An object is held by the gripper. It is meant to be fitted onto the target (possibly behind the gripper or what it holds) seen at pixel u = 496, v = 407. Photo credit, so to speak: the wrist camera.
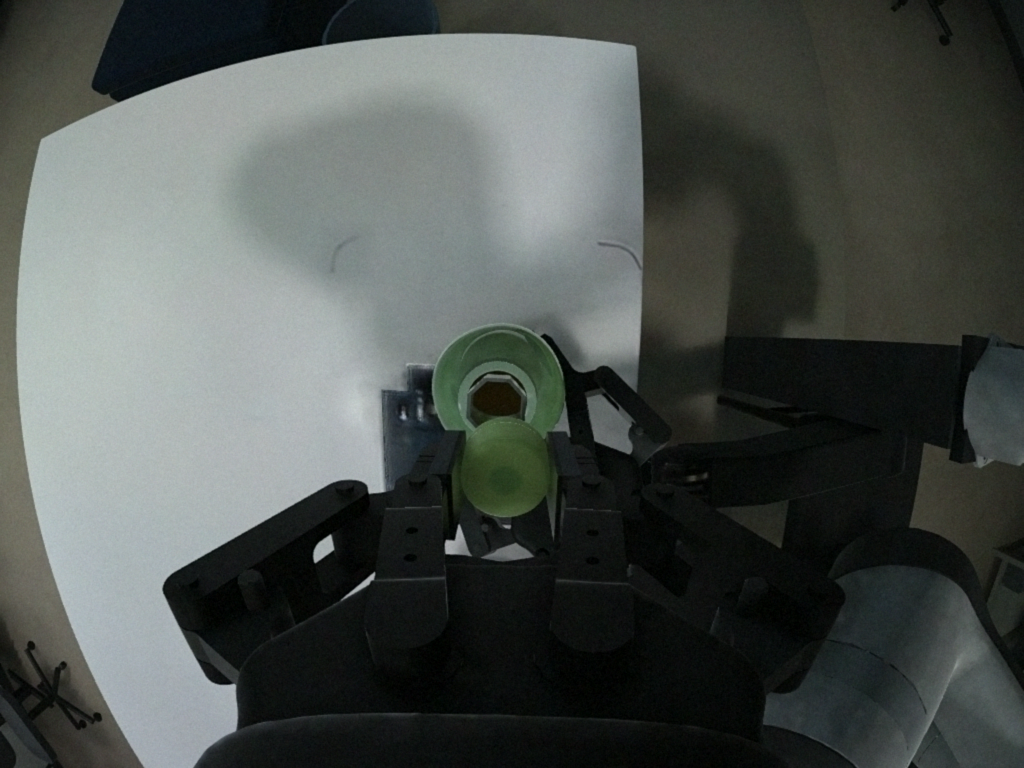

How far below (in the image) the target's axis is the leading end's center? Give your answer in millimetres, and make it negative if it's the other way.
+14.9

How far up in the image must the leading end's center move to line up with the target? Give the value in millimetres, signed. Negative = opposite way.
+14.9

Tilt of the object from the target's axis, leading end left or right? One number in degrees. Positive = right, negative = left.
+1

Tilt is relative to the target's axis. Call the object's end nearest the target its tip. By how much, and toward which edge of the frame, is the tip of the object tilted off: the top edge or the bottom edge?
10° toward the top edge

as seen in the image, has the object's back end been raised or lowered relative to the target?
it's been lowered.

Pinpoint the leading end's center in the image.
(505, 456)

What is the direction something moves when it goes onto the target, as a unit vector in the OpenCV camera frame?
[-0.02, -0.10, 0.99]

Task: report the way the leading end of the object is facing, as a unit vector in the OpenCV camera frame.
[0.00, -0.28, 0.96]

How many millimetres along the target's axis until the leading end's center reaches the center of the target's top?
Can't tell exactly when looking along the axis: about 7 to 25 mm. A side view would help.

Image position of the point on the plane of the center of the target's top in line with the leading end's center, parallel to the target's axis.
(505, 446)

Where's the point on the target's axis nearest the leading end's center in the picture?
(495, 414)
